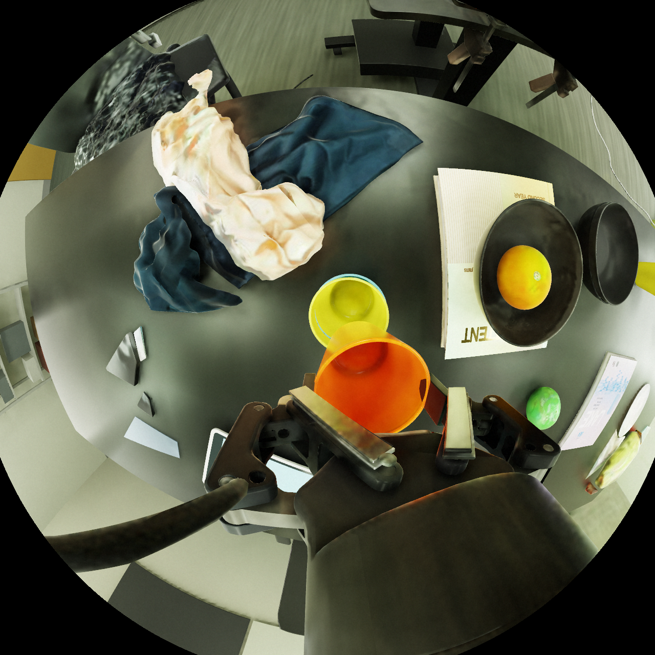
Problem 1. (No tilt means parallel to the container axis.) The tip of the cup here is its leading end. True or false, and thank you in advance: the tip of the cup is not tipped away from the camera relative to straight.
False
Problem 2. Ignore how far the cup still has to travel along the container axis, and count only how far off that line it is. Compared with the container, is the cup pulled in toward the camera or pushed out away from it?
Pushed out
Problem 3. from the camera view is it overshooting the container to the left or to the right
to the right
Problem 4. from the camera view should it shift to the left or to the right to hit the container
to the left
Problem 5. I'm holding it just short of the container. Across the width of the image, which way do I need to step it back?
To the left.
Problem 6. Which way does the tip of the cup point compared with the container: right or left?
Left
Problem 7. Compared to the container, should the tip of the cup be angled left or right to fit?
Right.
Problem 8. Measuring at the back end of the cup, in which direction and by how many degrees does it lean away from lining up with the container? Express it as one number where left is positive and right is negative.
-8°
